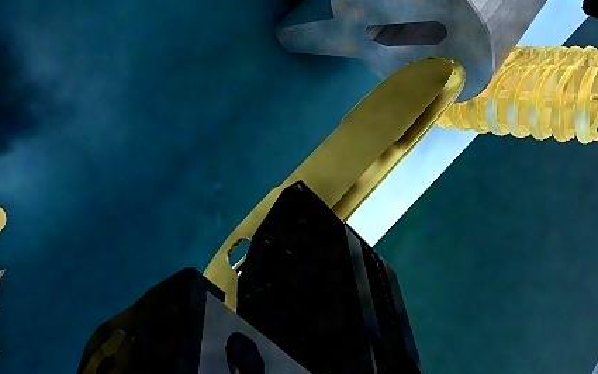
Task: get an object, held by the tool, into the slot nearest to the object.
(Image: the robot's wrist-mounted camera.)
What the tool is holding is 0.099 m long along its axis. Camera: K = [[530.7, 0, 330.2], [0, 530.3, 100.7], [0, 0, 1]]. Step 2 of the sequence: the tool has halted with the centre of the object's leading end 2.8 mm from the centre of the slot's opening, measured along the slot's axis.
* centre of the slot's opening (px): (405, 34)
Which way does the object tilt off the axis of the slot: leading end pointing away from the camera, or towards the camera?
towards
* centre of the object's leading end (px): (446, 61)
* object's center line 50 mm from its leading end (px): (337, 177)
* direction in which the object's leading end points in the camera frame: [0.68, -0.68, 0.27]
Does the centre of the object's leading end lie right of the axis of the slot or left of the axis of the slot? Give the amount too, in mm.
right, 15.4 mm
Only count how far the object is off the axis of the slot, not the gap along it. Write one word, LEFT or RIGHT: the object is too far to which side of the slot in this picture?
RIGHT
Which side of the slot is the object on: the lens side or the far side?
the lens side
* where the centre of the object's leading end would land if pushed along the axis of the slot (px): (450, 55)
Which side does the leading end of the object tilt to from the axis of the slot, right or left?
right
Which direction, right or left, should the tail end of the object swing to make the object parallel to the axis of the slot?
right
